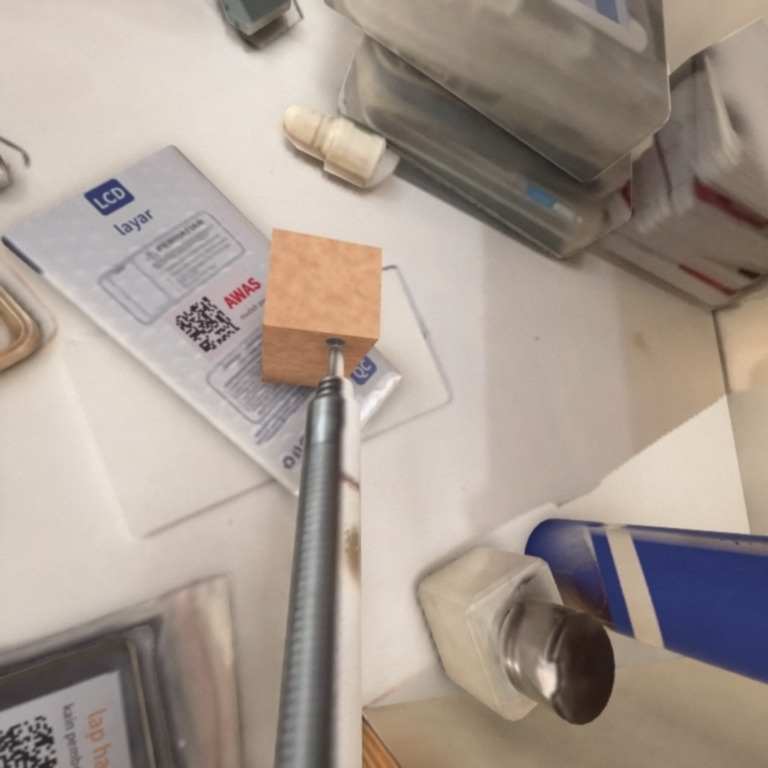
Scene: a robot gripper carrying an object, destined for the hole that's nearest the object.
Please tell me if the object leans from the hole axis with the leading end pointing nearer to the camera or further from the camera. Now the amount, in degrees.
24° further
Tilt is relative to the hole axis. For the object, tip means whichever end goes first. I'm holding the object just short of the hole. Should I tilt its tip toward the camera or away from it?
Toward the camera.
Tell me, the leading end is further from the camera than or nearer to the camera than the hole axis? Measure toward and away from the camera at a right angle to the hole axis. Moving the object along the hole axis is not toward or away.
Further
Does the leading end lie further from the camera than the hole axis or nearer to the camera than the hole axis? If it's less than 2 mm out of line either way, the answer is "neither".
Further
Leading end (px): (336, 349)
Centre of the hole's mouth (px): (335, 341)
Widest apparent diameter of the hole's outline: 20 px
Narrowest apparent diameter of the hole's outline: 7 px
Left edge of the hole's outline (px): (325, 341)
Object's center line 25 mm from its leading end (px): (334, 406)
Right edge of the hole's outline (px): (345, 342)
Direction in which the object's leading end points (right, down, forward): [-0.04, -0.79, 0.62]
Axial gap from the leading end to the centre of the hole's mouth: 1.1 mm
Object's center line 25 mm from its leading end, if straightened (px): (333, 418)
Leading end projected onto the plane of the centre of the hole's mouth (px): (336, 346)
